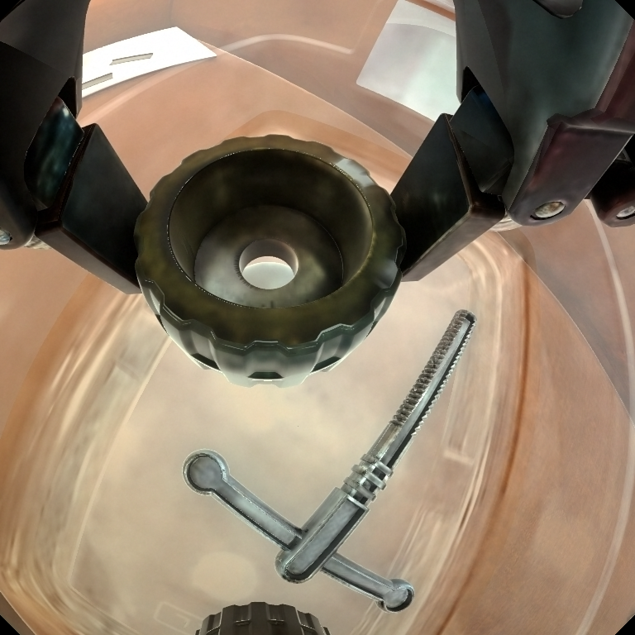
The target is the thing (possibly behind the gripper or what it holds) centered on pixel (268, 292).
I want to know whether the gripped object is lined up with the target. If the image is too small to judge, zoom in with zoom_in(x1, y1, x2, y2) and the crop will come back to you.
zoom_in(80, 140, 410, 470)
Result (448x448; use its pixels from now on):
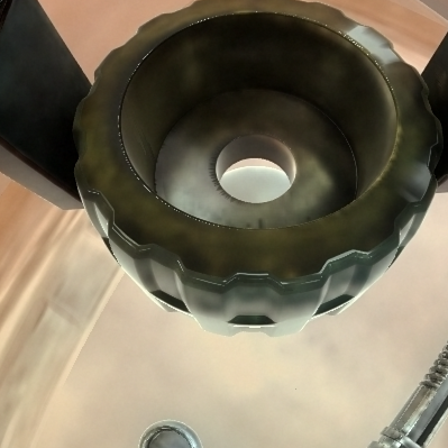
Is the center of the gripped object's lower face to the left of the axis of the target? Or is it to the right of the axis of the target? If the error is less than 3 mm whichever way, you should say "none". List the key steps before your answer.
Lower end at [254, 191], target at [256, 207]
Gap along the axis ≈ 4.3 mm
Pushed straight on, it lands at [254, 200]
Its miss has a component of 1.6 px left
Scale that way ≈ 4.6 px/mm
Offset = 1.6 / 4.6 = 0.3 mm
=> none
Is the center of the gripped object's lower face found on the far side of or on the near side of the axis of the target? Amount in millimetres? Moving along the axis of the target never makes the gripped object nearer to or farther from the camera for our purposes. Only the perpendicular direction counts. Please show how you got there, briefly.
Lower end at [254, 191], target at [256, 207]
Gap along the axis ≈ 4.3 mm
Pushed straight on, it lands at [254, 200]
Its miss has a component of 7.3 px to the far side
Scale that way ≈ 4.15 px/mm
Offset = 7.3 / 4.15 = 1.8 mm
=> 1.8 mm to the far side
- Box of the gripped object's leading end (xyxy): [112, 84, 395, 337]
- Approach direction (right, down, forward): [-0.16, 0.35, 0.92]
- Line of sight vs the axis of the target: 25°
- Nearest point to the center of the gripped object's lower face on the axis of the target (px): [256, 198]
